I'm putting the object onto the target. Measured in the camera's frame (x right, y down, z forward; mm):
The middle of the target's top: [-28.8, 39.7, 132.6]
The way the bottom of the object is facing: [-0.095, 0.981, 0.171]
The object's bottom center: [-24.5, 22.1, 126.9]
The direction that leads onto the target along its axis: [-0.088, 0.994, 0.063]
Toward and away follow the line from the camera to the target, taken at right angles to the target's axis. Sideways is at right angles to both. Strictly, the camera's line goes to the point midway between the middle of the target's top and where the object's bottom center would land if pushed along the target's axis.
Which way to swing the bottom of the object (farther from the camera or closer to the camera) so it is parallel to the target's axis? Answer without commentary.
closer
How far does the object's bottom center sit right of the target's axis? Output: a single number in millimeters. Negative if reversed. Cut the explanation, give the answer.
1.9
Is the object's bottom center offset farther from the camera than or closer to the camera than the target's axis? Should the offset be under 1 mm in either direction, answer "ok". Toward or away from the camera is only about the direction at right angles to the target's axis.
closer
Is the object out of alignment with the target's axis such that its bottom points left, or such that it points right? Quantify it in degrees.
1 degree right
